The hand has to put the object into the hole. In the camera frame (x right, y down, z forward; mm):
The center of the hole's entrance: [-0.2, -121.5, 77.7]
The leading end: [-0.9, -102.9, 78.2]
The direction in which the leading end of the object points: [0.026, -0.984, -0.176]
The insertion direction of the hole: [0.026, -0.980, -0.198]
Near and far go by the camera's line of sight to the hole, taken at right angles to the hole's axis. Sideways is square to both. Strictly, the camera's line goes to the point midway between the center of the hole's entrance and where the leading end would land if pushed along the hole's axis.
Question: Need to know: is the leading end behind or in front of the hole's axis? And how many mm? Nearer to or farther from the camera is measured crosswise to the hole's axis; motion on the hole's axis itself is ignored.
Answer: 3.2 mm in front

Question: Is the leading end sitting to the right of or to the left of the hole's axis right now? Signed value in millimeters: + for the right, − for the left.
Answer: -0.4

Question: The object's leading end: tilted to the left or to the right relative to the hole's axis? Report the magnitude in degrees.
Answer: 0°

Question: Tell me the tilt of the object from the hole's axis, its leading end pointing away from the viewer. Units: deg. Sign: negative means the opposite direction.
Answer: 1
